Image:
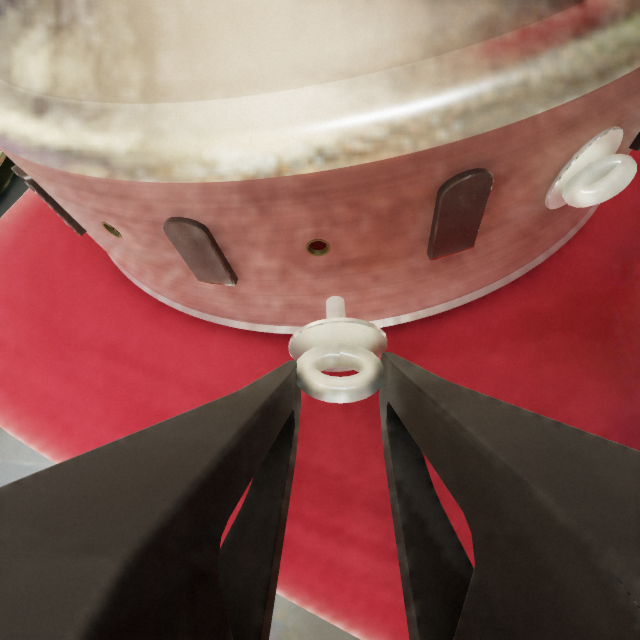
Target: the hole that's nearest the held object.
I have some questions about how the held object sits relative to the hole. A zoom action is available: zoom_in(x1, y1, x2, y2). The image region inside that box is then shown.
zoom_in(190, 180, 440, 430)
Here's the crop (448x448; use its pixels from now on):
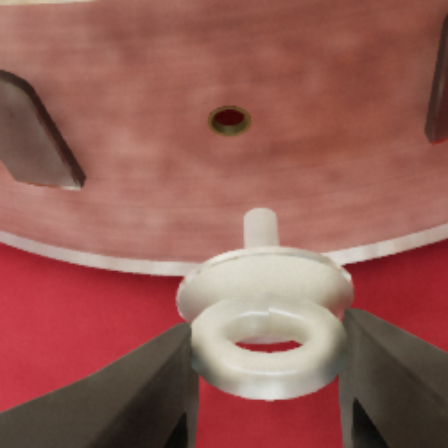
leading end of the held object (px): (260, 218)
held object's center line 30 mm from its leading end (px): (270, 387)
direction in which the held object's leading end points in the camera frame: [-0.02, -0.82, 0.57]
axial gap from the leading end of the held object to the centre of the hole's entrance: 19 mm
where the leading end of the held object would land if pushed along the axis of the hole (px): (257, 130)
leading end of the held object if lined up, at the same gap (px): (229, 211)
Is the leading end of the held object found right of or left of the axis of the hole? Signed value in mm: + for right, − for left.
5
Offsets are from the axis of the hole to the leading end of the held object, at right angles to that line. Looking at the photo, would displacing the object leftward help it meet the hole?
Yes
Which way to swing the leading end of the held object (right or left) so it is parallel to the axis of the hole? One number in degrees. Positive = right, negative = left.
1
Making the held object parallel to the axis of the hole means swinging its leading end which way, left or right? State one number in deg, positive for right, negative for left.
1
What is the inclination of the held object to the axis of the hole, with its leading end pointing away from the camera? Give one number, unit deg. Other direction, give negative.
5
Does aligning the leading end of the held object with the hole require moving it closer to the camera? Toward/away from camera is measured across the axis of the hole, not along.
yes
